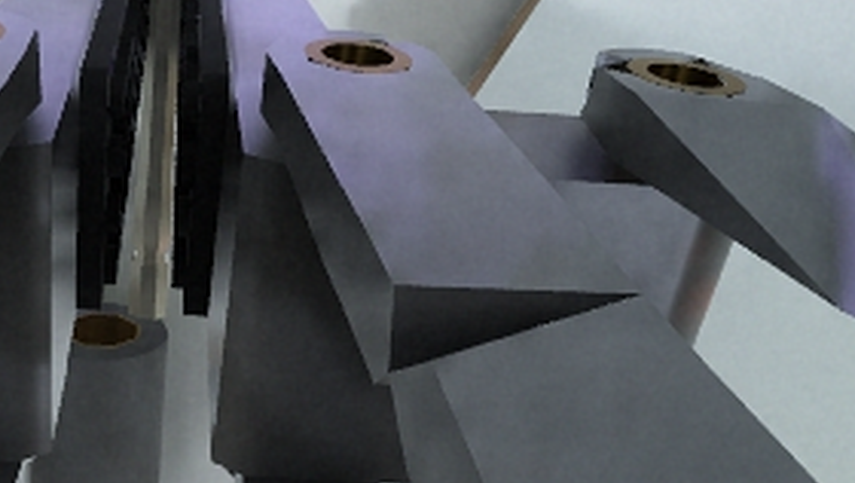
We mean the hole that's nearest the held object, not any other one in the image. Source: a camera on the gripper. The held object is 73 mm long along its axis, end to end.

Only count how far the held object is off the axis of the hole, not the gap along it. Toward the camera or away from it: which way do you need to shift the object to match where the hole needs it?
Away
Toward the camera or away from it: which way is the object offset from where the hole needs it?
Toward
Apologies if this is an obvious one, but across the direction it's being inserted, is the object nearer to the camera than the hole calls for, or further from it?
nearer
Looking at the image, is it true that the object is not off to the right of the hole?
No
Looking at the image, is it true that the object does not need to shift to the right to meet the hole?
Yes
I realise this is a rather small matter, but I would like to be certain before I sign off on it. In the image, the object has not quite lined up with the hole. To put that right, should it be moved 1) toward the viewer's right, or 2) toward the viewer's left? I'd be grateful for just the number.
2
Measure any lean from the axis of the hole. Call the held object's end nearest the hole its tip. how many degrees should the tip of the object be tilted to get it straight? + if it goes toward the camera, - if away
-4°
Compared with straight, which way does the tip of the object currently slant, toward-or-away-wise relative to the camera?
Toward the camera
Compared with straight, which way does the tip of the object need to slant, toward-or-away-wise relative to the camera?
Away from the camera
